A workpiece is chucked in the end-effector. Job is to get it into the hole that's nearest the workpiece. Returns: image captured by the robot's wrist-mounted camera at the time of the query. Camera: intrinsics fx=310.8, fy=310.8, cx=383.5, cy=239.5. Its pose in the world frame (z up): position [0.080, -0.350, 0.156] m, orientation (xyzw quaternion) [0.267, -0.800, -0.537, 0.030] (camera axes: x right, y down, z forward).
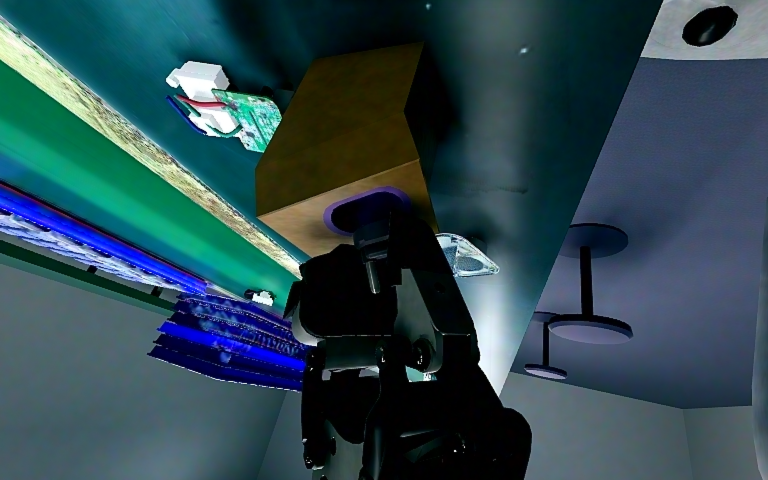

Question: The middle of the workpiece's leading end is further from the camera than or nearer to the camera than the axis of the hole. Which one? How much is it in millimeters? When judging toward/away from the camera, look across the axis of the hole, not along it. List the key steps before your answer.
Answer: Leading end at [383, 227], hole at [368, 214]
Gap along the axis ≈ 3.8 mm
Pushed straight in, it lands at [381, 220]
Its miss has a component of 9.0 px further from the camera
Scale that way ≈ 1.17 px/mm
Offset = 9.0 / 1.17 = 7.7 mm
Answer: 7.7 mm further
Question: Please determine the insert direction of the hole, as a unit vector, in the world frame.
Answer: [0.37, 0.23, -0.90]
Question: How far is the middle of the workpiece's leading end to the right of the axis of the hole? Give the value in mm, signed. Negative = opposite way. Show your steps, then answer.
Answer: Leading end at [383, 227], hole at [368, 214]
Gap along the axis ≈ 3.8 mm
Pushed straight in, it lands at [381, 220]
Its miss has a component of 12.0 px to the right
Scale that way ≈ 2.25 px/mm
Offset = 12.0 / 2.25 = 5.3 mm
Answer: 5.3
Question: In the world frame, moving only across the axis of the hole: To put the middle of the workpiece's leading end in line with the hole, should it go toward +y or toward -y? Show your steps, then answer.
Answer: Move to the right ≈ -5.3 mm, along [-0.75, -0.50, -0.44]
Move further from the camera ≈ -7.7 mm, along [-0.55, 0.83, -0.01]
y: -5.3 × -0.5 + -7.7 × 0.83 = -3.7 mm
Answer: -y
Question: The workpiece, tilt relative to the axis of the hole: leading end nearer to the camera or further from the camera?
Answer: nearer
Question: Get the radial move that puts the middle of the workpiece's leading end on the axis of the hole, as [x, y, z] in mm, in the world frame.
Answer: [8.2, -3.8, 2.4]
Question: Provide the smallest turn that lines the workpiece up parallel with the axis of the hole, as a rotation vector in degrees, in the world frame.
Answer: [10, 6, 6]
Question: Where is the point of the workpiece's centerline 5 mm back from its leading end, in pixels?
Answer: [385, 237]
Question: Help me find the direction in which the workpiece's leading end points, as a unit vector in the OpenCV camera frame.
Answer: [-0.21, -0.95, 0.23]
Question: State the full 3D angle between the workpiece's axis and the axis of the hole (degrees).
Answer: 13
